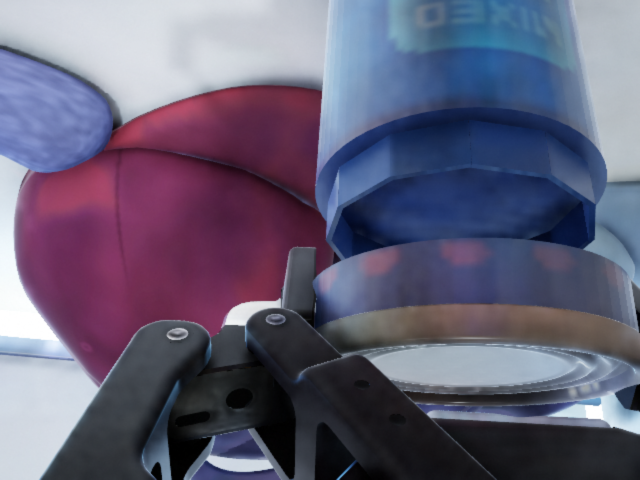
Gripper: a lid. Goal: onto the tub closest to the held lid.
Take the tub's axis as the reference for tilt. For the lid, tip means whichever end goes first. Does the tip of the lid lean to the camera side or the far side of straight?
It leans to the camera side, by 4°.
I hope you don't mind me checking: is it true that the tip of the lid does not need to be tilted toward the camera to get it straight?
Yes
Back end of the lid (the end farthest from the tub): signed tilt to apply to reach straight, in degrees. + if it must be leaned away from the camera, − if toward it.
-4°
